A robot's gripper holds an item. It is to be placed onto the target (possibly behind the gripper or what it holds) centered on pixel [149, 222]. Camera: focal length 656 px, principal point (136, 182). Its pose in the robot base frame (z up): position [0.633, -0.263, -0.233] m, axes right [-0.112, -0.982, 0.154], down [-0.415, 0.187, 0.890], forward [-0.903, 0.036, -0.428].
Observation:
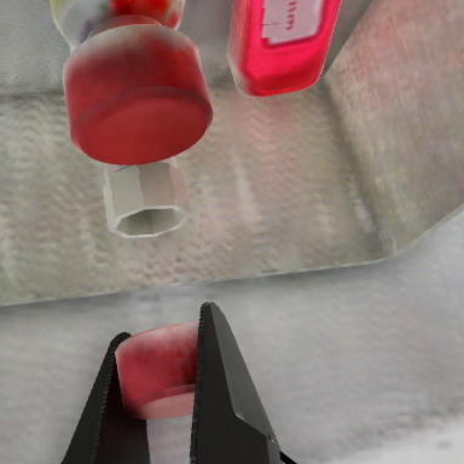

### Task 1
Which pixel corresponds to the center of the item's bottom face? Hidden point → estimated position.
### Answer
(169, 341)
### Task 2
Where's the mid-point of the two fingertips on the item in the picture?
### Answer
(168, 319)
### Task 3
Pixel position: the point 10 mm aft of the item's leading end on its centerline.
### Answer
(178, 390)
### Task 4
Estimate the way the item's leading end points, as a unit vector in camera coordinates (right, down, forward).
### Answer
[-0.16, -0.85, 0.51]
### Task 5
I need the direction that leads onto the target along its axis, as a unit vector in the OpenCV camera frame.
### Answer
[-0.15, -0.89, 0.43]
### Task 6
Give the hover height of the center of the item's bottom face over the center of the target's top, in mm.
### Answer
24 mm
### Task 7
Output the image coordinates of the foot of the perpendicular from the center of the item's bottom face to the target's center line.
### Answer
(169, 334)
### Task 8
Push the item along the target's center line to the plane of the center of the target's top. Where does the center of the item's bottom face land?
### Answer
(150, 233)
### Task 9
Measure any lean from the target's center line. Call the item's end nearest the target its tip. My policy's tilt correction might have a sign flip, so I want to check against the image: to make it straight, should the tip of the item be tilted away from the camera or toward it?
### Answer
The tip should be tilted toward the camera.
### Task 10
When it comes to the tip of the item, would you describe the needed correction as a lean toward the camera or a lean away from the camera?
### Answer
Toward
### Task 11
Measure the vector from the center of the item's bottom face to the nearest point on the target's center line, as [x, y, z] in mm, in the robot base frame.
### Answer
[6.6, -0.4, 0.0]
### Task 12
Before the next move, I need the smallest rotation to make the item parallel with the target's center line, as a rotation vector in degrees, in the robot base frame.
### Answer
[-1, -5, 0]
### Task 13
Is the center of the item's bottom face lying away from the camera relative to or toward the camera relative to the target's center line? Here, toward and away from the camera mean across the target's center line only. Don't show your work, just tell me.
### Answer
away
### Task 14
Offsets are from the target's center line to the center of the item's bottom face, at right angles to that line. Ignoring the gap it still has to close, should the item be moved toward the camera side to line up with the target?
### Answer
Yes
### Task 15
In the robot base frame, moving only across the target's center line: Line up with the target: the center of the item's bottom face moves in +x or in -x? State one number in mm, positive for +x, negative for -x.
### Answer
7
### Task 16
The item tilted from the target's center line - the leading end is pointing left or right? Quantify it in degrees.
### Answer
left, 1 degree
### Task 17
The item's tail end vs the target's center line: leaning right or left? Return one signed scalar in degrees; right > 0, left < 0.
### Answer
1
